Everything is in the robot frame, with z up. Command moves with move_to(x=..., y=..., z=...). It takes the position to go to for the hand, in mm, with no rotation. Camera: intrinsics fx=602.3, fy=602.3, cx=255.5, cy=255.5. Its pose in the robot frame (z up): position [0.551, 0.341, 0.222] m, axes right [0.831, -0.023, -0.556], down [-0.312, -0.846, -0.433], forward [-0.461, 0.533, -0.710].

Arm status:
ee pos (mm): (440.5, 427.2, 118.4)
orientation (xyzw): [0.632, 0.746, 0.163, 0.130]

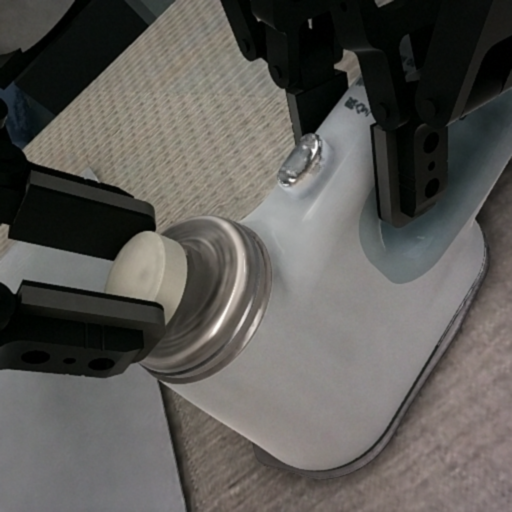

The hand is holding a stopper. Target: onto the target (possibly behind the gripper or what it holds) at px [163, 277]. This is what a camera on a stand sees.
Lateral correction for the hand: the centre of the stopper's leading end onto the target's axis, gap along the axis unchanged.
move_to(x=439.8, y=433.1, z=118.4)
